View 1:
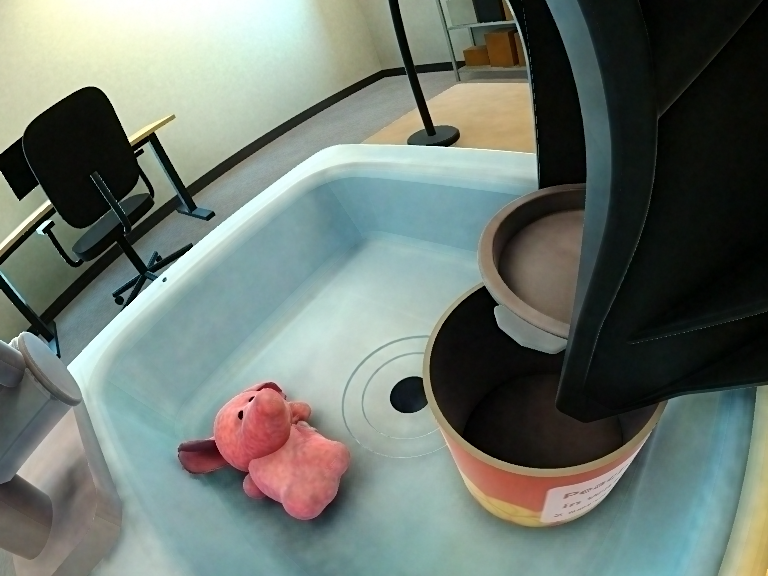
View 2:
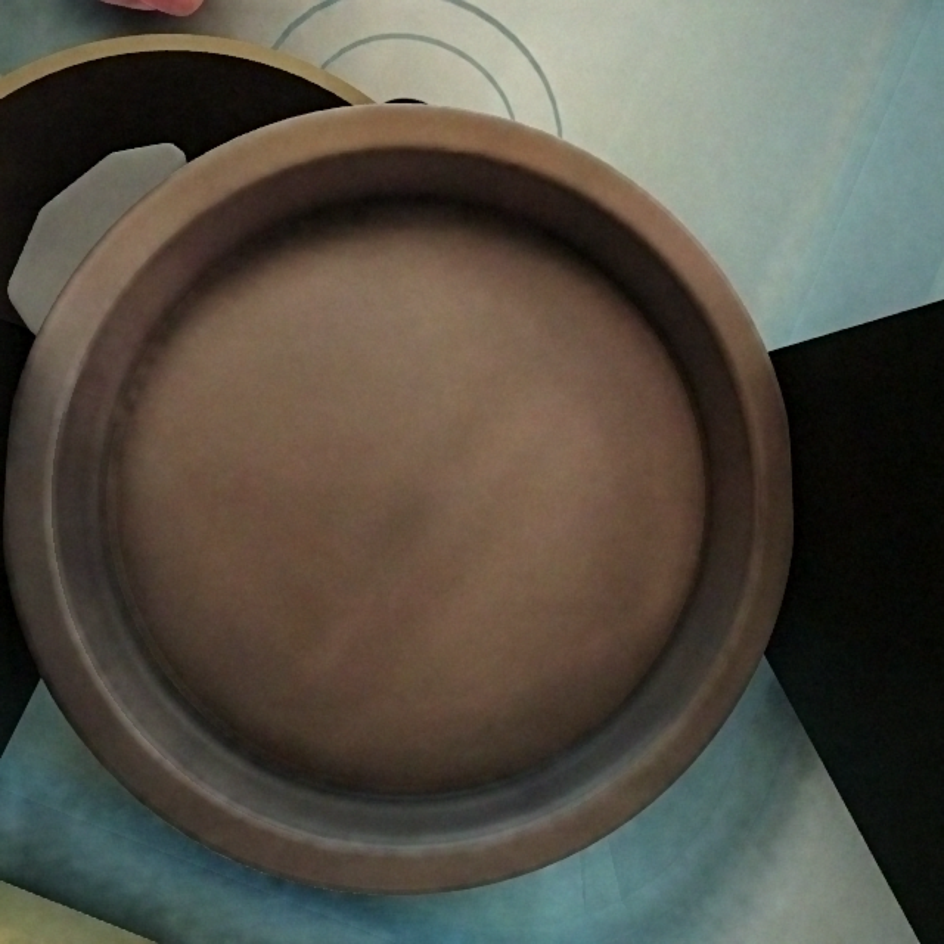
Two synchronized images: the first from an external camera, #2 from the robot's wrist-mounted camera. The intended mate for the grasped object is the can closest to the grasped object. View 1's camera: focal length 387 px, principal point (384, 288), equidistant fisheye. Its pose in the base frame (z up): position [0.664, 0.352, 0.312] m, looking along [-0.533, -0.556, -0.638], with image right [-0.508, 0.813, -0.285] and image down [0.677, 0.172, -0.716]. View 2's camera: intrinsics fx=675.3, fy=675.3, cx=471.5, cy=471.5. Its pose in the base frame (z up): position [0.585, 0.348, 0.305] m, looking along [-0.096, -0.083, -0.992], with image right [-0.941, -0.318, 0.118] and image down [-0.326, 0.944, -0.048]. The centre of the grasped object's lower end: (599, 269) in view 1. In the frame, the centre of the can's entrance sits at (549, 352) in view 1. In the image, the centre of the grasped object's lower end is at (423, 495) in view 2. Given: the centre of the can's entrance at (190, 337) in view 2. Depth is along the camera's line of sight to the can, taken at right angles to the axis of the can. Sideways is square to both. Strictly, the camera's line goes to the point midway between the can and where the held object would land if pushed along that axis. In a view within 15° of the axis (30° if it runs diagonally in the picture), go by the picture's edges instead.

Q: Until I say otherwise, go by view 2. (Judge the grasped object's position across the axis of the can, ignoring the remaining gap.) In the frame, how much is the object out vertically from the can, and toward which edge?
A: 15.6 mm, toward the bottom edge

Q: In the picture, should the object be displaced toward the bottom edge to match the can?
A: No

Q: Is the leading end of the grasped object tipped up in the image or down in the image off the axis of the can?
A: Up

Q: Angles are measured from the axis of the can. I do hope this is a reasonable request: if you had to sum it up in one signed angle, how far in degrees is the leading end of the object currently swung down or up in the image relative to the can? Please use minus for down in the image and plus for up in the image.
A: +2°

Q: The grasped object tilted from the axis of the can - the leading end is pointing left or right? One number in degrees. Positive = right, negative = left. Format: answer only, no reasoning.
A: -1
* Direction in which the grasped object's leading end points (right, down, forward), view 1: [0.25, 0.73, 0.63]
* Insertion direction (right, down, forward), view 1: [0.28, 0.72, 0.64]
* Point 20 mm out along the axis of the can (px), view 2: (106, 267)
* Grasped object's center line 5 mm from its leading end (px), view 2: (427, 496)
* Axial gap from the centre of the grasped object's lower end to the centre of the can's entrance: 0.0046 m
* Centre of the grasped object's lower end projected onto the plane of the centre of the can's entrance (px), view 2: (421, 495)
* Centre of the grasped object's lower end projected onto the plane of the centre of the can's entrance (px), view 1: (598, 282)

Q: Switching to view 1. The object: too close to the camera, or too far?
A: Too far

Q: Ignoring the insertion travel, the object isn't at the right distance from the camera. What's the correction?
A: Bring it closer to the camera.
